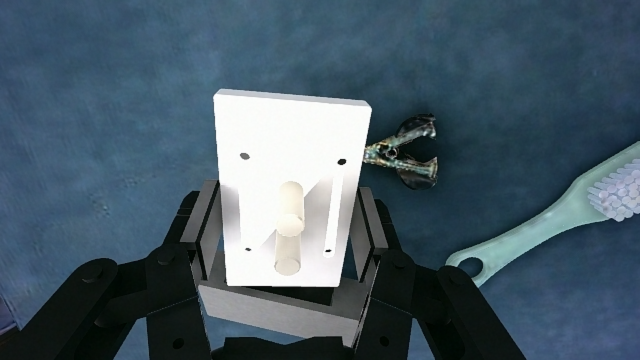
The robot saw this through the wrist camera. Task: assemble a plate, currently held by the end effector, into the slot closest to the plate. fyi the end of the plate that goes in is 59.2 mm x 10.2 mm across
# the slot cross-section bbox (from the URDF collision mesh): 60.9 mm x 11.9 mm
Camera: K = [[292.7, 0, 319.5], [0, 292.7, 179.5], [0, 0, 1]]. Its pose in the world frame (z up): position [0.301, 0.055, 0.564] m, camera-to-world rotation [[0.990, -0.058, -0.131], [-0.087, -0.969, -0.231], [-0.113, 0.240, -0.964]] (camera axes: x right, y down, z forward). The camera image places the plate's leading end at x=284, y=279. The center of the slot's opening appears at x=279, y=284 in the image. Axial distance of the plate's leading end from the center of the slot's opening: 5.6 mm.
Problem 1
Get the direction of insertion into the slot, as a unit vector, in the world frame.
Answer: [-0.23, -0.87, -0.45]
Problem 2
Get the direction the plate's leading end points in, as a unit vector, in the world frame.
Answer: [-0.21, -0.95, -0.24]
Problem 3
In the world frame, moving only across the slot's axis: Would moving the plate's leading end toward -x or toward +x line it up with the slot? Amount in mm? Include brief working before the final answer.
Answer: Move to the right ≈ -2.4 mm, along [0.97, -0.14, -0.22]
Move away from the viewer ≈ 0.0 mm, along [-0.13, 0.48, -0.87]
x: -2.4 × 0.97 + 0.0 × -0.13 = -2.3 mm
Final answer: -x, 2.3 mm
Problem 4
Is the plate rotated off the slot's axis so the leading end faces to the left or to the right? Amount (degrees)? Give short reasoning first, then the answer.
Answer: Leading end at x=284, y=279
50 mm back along its center line: x=289, y=202
If it were straight, that would be at x=286, y=219
The difference has a component of 2.4 px to the right
At about 2.24 px/mm, that's 2.4 / 2.24 = 1.1 mm
Its rear end leans asin(1.1 / 50) = 1° that way, so its leading end points to the left
Final answer: Left, 1°
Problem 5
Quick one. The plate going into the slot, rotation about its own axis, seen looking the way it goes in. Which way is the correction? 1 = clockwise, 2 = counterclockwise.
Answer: 1
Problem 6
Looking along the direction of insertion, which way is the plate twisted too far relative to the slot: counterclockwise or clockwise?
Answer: counterclockwise
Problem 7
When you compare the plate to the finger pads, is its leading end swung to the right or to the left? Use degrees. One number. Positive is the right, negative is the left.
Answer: 0
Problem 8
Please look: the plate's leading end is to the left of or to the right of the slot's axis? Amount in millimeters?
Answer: Right, 2.4 mm
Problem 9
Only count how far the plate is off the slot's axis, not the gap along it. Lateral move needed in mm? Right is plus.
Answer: -2.4 mm
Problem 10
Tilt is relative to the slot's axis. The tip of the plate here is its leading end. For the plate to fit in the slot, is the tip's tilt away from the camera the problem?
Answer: No
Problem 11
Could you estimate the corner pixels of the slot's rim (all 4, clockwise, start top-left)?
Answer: x=231, y=263, x=335, y=286, x=331, y=306, x=223, y=282
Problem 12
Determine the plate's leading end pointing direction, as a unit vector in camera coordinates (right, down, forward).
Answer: [-0.10, 0.87, 0.48]
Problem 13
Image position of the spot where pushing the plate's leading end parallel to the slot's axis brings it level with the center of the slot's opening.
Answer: x=284, y=284
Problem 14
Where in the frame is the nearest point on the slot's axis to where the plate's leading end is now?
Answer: x=279, y=279
